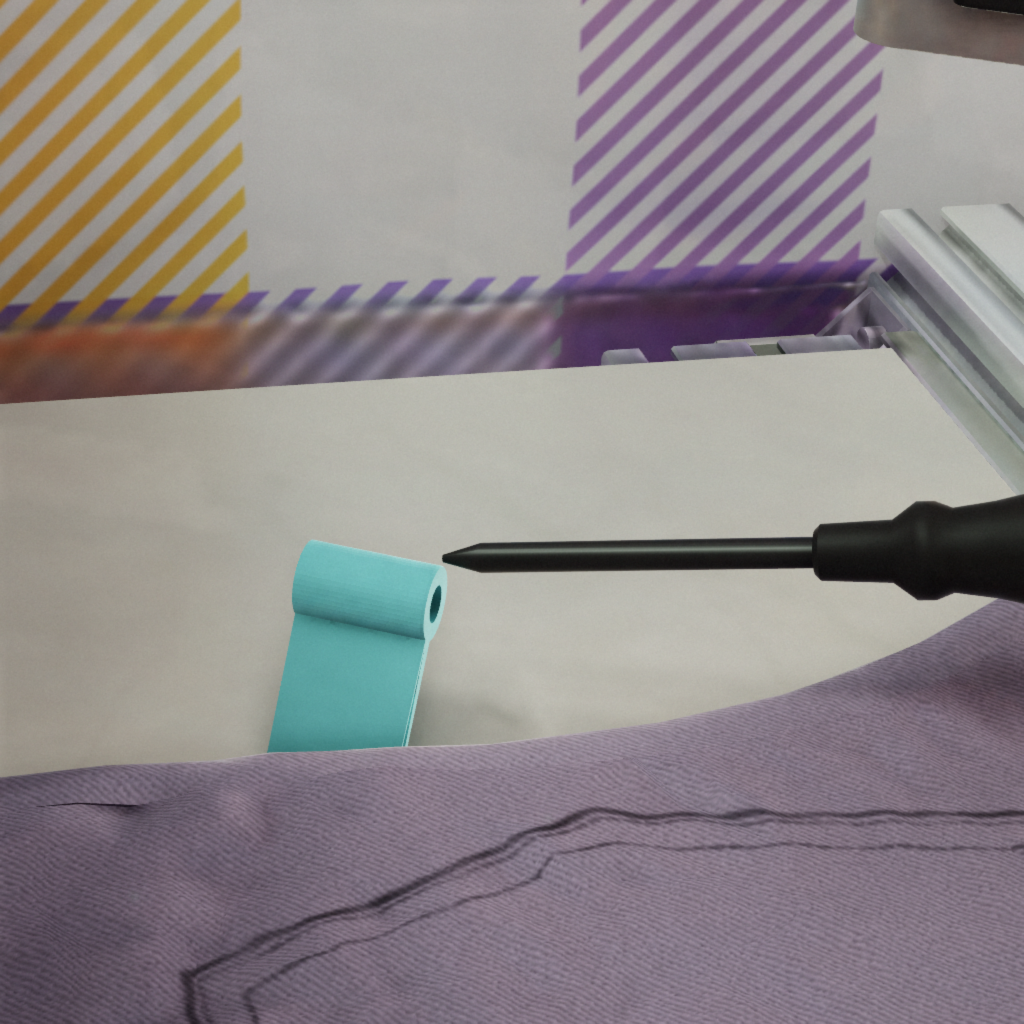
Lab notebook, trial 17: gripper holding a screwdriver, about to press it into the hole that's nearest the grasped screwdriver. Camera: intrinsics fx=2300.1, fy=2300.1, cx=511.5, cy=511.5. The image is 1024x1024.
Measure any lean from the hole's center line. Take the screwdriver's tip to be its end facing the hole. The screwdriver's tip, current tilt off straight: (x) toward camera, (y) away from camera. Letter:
y

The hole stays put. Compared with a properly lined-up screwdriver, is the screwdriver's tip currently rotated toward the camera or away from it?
The tip is rotated 4.0° away from the camera.

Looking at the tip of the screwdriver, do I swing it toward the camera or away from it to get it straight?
Toward

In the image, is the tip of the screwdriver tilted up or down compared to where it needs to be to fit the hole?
down

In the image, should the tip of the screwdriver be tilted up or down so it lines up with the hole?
up

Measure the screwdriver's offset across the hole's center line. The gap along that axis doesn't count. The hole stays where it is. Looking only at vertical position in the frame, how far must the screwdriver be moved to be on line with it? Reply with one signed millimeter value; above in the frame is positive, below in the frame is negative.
-8.2 mm

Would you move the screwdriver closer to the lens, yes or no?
No
